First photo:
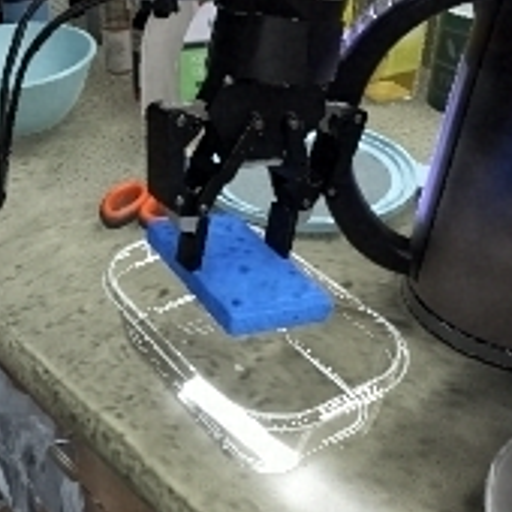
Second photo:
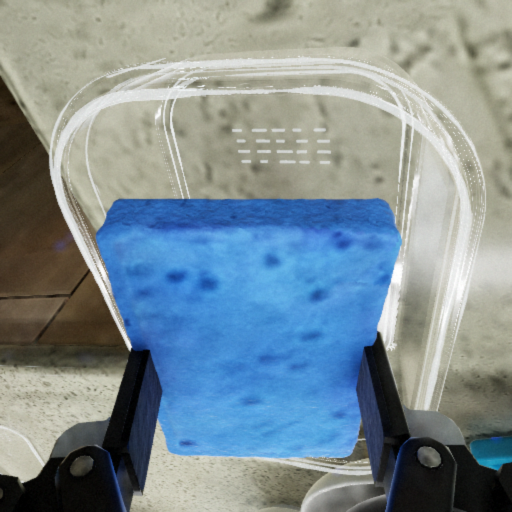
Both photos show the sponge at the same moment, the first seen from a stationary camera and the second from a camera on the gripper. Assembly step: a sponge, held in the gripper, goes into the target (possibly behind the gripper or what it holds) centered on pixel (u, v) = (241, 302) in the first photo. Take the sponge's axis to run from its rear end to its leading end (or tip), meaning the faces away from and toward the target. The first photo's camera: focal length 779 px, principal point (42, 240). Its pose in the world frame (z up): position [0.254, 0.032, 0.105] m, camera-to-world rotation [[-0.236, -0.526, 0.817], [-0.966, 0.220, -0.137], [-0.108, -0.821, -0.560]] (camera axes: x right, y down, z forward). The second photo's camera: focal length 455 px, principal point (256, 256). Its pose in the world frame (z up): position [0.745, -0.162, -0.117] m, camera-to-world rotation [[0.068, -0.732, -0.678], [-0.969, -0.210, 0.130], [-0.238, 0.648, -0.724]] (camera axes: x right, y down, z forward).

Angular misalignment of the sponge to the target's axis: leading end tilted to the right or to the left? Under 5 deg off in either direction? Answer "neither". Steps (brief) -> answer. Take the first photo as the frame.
Leading end at (230, 277)
10 mm back along its center line: (233, 264)
If it were straight, that would be at (230, 265)
The difference has a component of 2.8 px to the right
At about 1.62 px/mm, that's 2.8 / 1.62 = 1.7 mm
Its rear end leans asin(1.7 / 10) = 10° that way, so its leading end points to the left
Answer: Left
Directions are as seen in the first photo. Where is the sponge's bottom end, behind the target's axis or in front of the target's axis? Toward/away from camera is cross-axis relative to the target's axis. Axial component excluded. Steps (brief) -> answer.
The first photo: leading end at (230, 277), target at (241, 302)
The second photo: leading end at (256, 337), target at (263, 342)
Let g be the gap along the axis, d the offset away from the first photo's camera, and s the offset to the right in the first photo
s ≈ -7.6 mm
In the first photo it looks 15.7 mm out along the axis: 0.78 g + 0.63 d + 0.01 s = 15.7
In the second photo it looks -0.8 mm out along the axis: 0.8 g - 0.55 d + 0.22 s = -0.8
Solving: g = 9.9 mm, d = 12.8 mm
Answer: Behind
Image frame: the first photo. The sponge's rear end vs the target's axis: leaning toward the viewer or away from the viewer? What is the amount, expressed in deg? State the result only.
6 deg away
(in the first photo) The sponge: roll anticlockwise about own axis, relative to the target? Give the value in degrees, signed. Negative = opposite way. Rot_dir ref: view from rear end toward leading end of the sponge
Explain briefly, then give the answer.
Across its leading end, its midline runs from (181, 284) to (277, 271)
Matched to the target, that would run from (184, 287) to (274, 268)
So it's rolled about 5° clockwise
Answer: -5
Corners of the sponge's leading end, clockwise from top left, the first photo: (142, 239), (231, 229), (331, 322), (229, 338)
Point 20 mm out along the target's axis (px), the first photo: (242, 277)
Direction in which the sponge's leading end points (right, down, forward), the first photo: [-0.09, 0.86, 0.51]
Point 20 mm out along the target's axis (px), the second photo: (249, 389)
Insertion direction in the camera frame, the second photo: [0.24, -0.65, 0.72]
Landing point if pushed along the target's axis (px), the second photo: (263, 315)
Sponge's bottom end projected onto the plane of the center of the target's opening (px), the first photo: (230, 289)
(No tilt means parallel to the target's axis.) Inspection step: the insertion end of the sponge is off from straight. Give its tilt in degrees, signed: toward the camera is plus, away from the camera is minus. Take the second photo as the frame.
-2°
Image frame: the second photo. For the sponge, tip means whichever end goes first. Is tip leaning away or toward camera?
away
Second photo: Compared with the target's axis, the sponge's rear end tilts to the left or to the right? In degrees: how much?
12 deg right
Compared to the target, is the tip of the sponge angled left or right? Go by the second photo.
Left.
